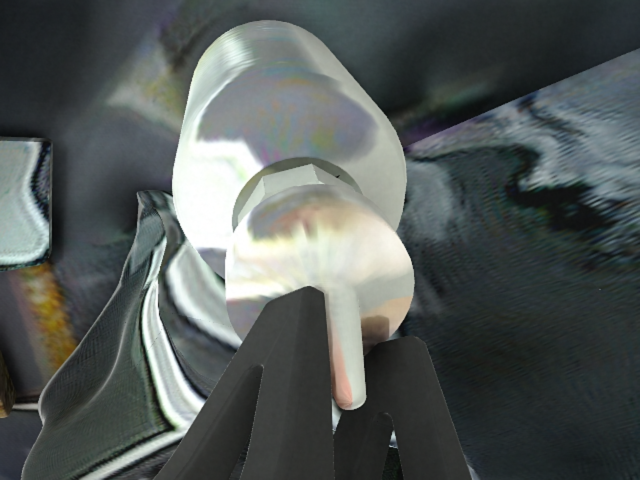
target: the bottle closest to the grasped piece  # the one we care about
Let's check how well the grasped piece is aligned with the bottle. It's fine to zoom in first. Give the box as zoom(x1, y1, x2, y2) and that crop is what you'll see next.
zoom(130, 90, 520, 480)
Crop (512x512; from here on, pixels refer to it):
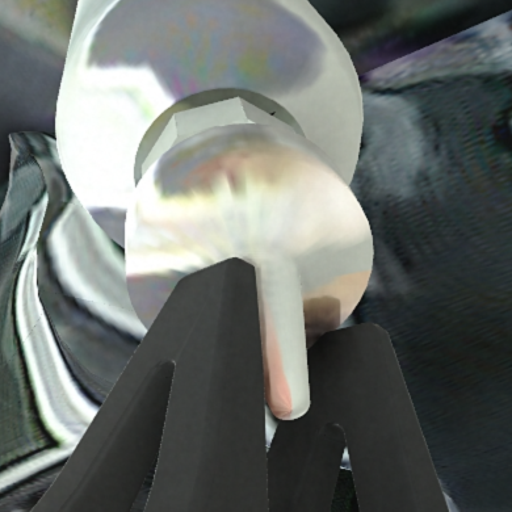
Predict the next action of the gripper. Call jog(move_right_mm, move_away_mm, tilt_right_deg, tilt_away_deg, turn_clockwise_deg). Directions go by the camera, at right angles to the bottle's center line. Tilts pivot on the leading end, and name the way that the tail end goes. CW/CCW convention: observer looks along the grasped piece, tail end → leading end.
jog(-0.4, 2.8, -1, 0, 0)
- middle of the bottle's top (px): [230, 199]
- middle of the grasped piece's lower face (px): [240, 226]
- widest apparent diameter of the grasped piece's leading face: 228 px
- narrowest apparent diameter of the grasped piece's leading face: 193 px
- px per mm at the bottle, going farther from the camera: 4.8
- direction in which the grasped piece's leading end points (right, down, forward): [-0.16, -0.48, 0.87]
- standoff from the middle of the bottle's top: 14.1 mm
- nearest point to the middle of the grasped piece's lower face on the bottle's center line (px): [241, 240]
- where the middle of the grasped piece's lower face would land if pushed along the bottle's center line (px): [229, 186]
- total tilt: 1°
